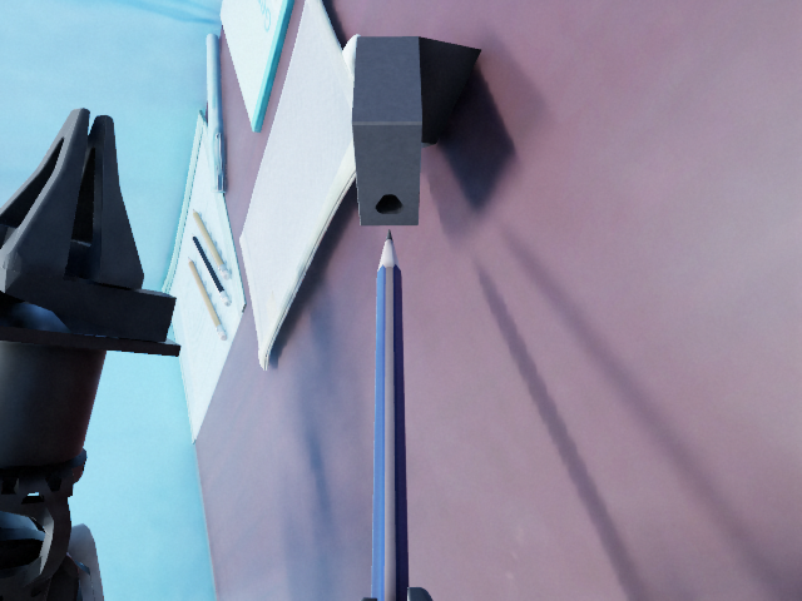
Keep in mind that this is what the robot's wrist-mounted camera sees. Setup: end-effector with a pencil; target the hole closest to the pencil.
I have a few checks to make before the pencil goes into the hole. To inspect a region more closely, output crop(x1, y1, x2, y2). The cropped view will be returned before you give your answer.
crop(300, 160, 470, 330)
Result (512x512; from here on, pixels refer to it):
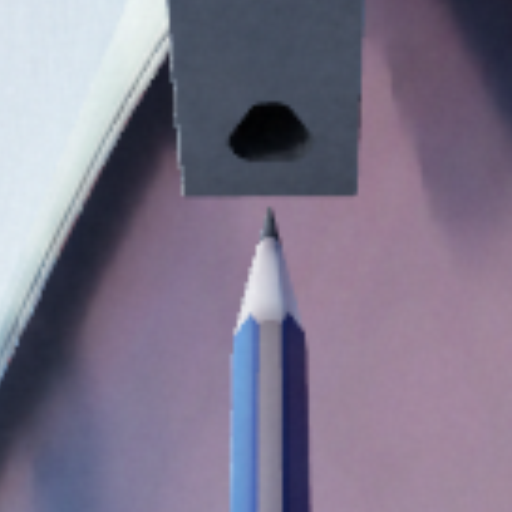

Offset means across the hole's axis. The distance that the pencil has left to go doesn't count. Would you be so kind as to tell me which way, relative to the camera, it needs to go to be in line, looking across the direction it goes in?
Toward the camera

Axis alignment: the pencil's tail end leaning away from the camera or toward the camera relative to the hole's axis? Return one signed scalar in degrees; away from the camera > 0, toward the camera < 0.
-8.3

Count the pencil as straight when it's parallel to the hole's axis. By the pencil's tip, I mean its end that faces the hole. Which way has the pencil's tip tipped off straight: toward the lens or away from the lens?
Away from the lens, by 8.3°.
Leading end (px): [269, 209]
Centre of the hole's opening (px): [271, 135]
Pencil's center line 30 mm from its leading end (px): [270, 419]
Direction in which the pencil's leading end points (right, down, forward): [-0.02, -0.73, 0.68]
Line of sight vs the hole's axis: 46.2°
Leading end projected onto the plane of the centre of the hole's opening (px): [269, 166]
